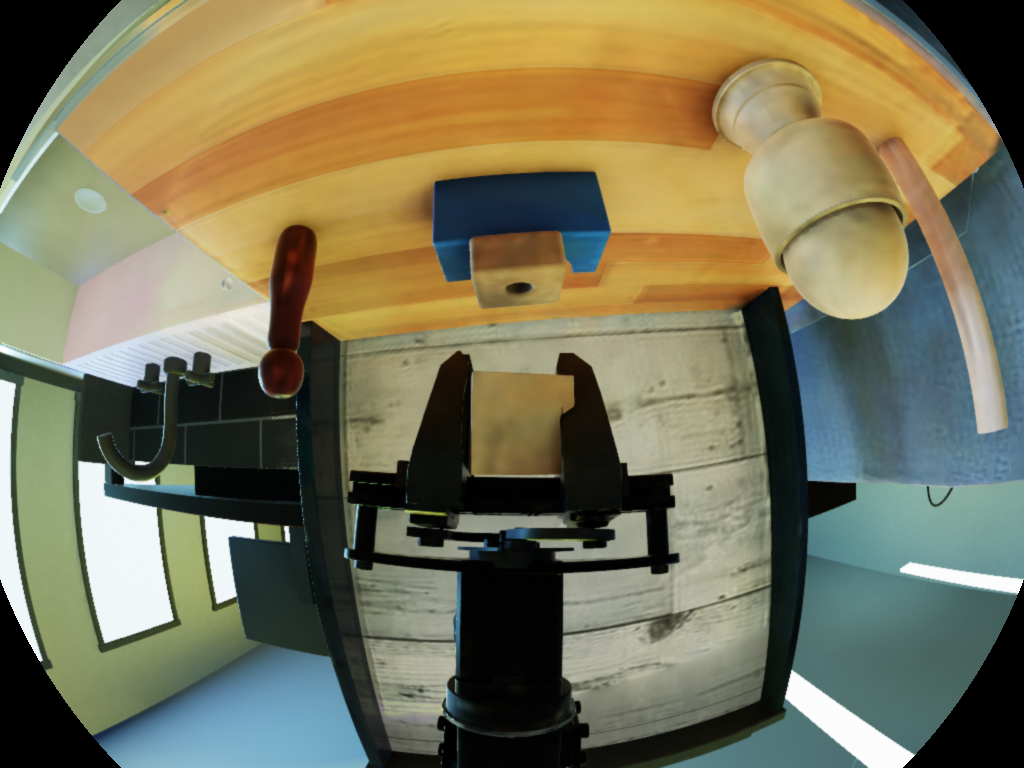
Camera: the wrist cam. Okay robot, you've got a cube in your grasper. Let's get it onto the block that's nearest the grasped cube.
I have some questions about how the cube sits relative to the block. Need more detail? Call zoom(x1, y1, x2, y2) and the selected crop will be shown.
zoom(330, 220, 690, 580)
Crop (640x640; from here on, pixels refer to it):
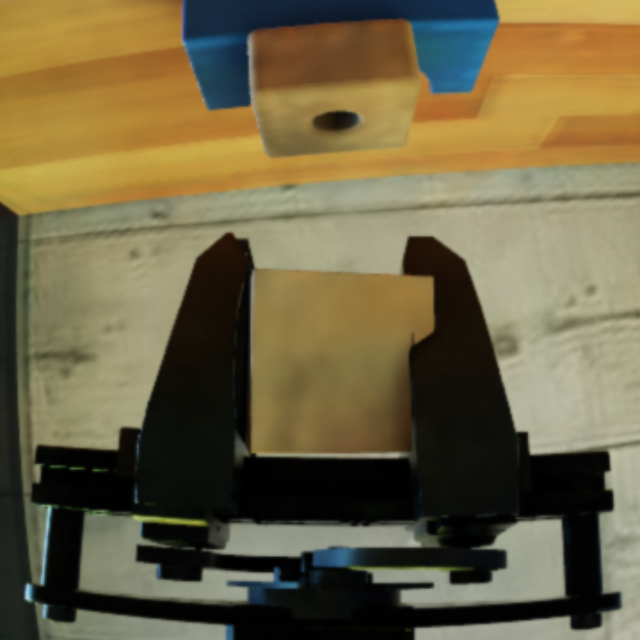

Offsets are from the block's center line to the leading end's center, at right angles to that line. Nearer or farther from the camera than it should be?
farther

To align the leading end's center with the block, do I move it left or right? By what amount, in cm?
0.42 cm right

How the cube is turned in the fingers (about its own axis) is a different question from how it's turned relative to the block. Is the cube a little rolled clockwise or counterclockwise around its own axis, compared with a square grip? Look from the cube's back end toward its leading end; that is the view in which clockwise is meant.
Clockwise

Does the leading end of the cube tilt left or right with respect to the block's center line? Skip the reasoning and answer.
Right

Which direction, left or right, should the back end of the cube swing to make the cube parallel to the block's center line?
Right

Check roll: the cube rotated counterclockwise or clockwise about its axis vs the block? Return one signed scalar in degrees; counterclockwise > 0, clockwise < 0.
-11

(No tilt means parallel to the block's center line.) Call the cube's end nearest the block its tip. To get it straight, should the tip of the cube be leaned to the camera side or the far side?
Lean it 2° to the far side.

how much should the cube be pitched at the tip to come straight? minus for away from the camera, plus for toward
-2°
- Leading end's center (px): (329, 287)
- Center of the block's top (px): (336, 124)
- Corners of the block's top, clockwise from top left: (248, 95), (423, 81), (407, 149), (265, 161)
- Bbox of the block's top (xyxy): [248, 81, 423, 161]
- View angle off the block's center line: 64°
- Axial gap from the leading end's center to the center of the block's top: 3.12 cm
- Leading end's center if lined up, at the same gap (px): (352, 283)
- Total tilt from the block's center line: 6°
